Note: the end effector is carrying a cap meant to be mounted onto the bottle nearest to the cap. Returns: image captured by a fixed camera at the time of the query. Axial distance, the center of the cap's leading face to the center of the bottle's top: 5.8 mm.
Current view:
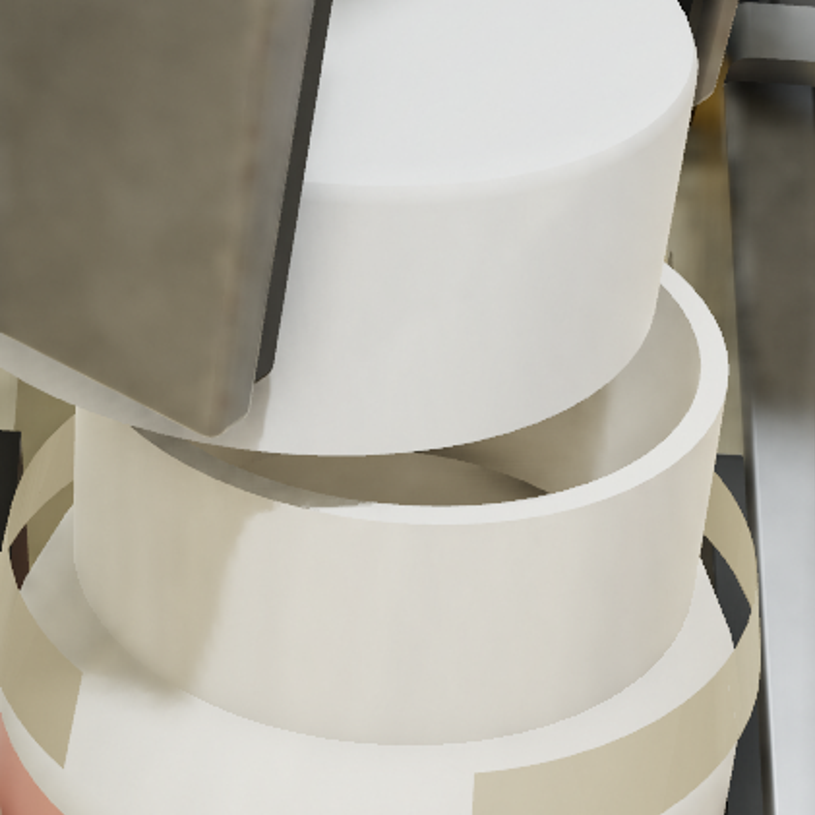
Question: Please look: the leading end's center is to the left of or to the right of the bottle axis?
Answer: left

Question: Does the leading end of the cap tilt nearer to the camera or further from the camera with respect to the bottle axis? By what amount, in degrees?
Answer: 0°
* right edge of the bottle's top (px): (732, 356)
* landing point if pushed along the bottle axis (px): (285, 312)

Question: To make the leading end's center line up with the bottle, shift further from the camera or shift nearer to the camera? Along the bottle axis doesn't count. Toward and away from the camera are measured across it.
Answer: nearer

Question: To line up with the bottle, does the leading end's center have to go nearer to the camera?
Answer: yes

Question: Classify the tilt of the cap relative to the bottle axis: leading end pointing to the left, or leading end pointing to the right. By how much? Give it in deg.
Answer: 2° left
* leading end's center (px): (289, 243)
